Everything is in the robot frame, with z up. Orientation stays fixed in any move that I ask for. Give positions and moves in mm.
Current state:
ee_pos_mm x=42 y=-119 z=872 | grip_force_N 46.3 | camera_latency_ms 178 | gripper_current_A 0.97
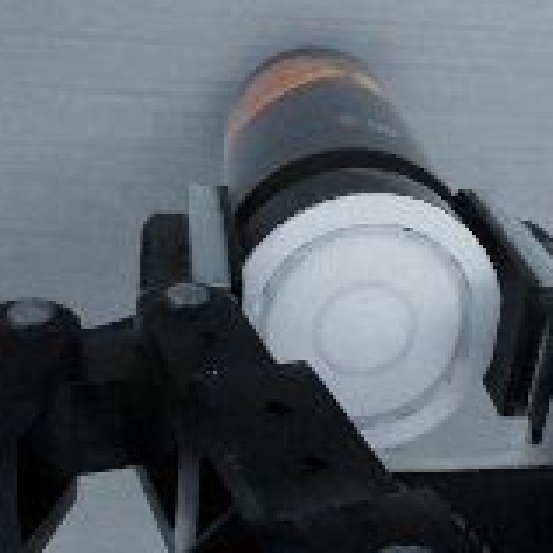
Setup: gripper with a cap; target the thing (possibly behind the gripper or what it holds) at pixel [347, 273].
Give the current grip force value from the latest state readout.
46.3 N
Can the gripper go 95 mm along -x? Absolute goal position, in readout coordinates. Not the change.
x=-53 y=-119 z=872
